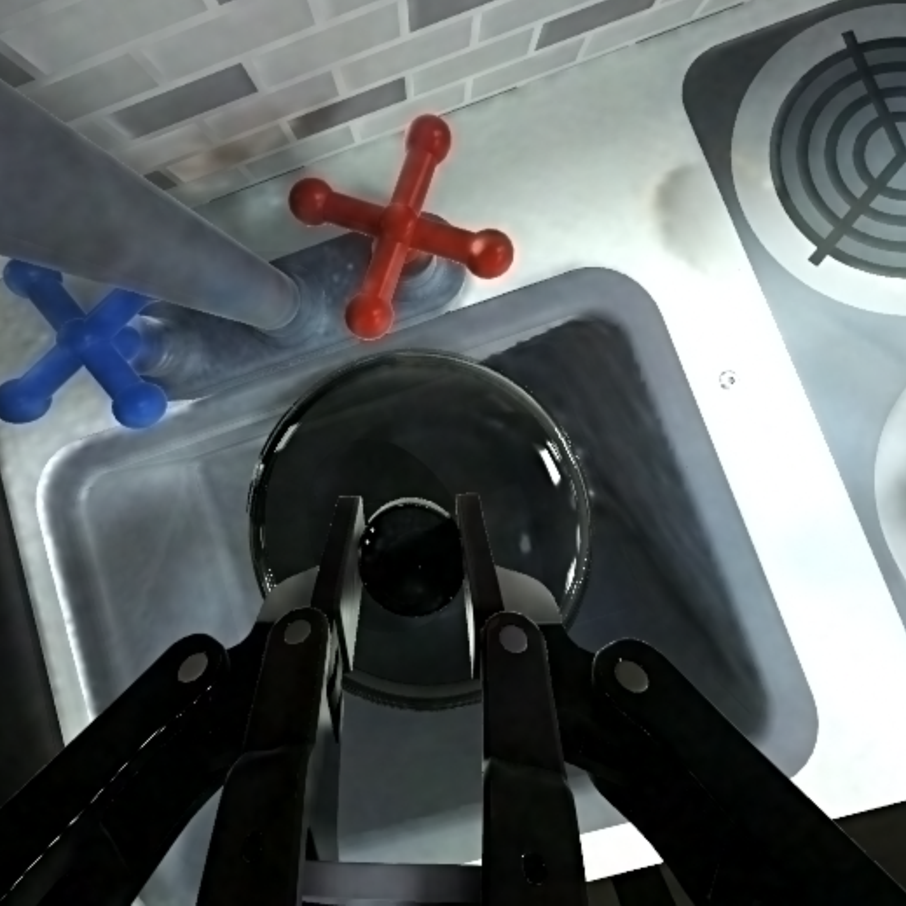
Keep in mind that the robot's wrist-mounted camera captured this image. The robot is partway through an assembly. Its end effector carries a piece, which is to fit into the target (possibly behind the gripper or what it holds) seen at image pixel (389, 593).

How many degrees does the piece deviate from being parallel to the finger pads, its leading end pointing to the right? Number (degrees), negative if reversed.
+0.3
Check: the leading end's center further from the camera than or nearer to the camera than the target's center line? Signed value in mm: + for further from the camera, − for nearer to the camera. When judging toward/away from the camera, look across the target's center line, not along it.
-32
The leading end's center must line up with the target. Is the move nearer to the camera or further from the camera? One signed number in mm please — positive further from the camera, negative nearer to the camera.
+32
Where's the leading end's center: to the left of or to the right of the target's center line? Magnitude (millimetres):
5 mm right
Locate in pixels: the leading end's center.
[416, 517]
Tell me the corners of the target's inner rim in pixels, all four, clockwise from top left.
[64, 478], [608, 294], [778, 730], [168, 894]
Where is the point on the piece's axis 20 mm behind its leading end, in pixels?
[413, 538]
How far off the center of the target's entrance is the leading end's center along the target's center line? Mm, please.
9 mm
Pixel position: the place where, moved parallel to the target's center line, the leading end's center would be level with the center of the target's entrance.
[417, 509]
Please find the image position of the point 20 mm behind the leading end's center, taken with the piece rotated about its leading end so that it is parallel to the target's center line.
[414, 539]
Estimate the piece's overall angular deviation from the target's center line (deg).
0.2
